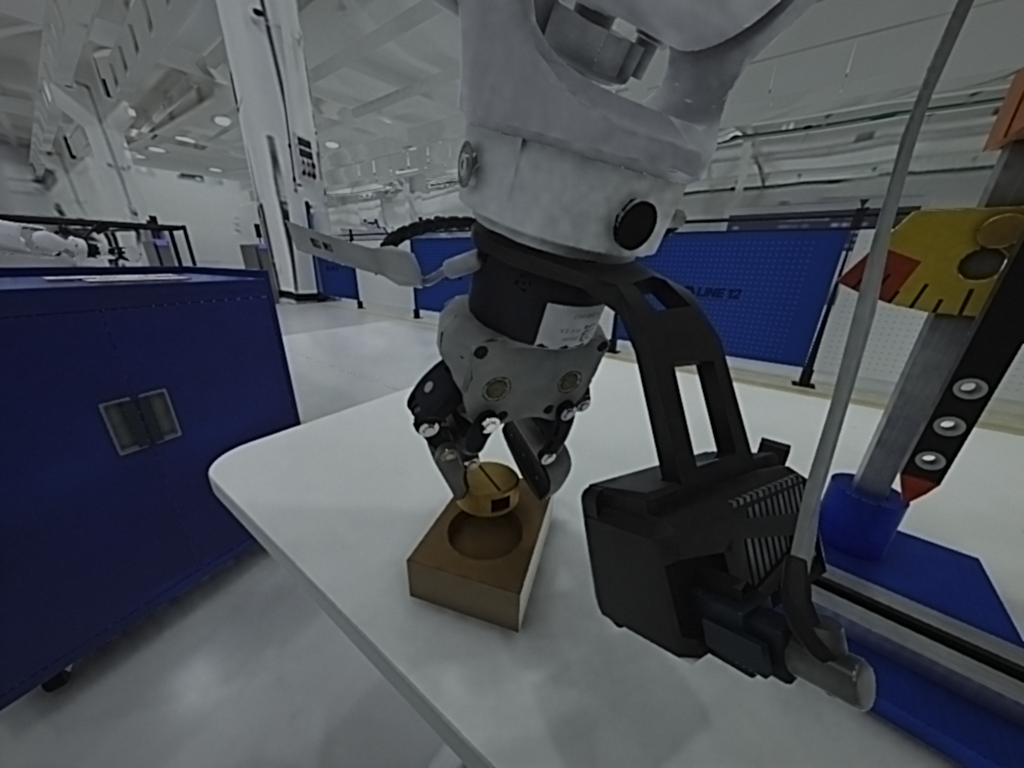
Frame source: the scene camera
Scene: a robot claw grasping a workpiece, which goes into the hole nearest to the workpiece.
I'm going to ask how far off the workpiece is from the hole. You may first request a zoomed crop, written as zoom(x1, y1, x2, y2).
zoom(400, 440, 580, 620)
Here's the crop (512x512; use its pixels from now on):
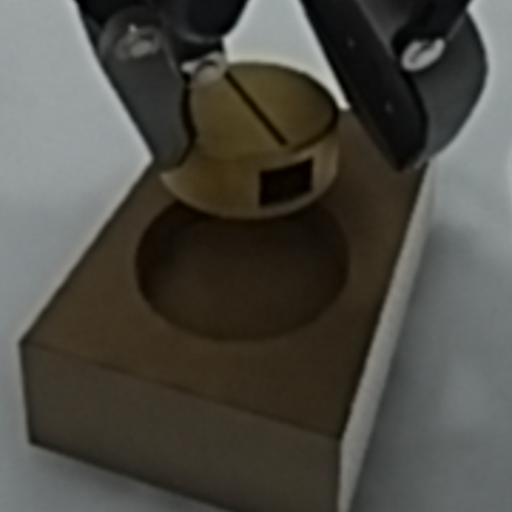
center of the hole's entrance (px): [243, 253]
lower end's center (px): [248, 164]
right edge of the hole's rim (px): [350, 250]
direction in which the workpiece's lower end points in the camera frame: [-0.04, 0.96, 0.28]
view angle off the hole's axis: 47°
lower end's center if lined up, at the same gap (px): [243, 220]
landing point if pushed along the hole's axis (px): [248, 195]
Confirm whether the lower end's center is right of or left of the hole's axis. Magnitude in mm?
right, 1.0 mm
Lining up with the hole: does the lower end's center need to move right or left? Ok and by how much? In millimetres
left, 1.0 mm
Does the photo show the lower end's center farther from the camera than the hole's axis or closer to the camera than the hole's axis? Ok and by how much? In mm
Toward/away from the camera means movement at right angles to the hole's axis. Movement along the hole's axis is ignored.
farther, 17.9 mm
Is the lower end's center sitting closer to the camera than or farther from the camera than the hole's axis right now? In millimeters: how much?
farther, 17.9 mm
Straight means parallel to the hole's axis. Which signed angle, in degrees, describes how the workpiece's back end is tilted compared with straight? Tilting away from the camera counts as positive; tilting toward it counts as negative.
+4°
